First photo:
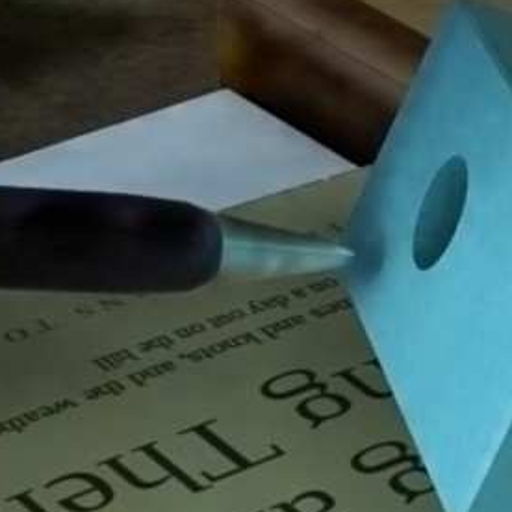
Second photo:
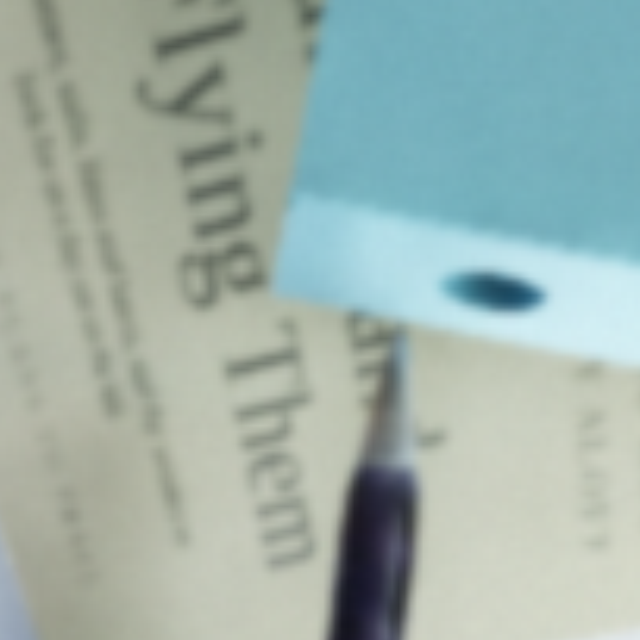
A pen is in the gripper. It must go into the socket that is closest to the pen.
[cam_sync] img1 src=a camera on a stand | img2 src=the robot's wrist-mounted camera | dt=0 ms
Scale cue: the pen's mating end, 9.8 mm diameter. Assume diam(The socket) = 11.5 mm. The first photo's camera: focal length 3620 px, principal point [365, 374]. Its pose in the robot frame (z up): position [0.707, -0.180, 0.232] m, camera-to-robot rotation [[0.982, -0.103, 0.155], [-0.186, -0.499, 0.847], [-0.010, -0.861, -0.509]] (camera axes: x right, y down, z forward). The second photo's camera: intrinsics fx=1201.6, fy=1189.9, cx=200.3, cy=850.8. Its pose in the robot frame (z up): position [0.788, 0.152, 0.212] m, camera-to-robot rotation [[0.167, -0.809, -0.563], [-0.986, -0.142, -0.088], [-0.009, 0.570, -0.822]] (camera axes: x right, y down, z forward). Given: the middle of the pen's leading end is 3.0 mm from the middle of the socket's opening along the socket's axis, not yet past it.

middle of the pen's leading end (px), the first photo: [356, 256]
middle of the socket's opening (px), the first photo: [440, 212]
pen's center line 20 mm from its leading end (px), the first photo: [161, 246]
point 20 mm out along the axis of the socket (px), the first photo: [249, 146]
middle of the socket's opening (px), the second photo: [491, 292]
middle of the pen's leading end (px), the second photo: [400, 331]
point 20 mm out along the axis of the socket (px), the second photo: [451, 478]
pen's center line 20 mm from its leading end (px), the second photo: [381, 507]
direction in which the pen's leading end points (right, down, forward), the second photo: [0.06, -0.93, -0.37]
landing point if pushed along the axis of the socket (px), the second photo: [406, 304]
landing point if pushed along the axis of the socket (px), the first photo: [383, 265]
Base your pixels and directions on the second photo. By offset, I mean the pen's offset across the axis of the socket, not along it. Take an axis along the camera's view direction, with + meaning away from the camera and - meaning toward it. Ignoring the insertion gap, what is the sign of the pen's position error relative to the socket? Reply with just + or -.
+
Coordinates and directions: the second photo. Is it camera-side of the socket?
No.
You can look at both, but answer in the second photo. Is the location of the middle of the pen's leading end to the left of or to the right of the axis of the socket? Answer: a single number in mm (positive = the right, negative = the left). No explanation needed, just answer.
-9.0
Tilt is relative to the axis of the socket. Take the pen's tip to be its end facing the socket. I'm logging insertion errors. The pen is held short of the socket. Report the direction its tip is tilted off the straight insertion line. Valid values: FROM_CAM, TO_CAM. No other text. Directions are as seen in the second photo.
TO_CAM
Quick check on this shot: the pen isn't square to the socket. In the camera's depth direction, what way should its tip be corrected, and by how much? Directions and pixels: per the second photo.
Away from the camera, 14°
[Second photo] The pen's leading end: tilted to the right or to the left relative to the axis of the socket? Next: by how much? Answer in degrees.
5° left
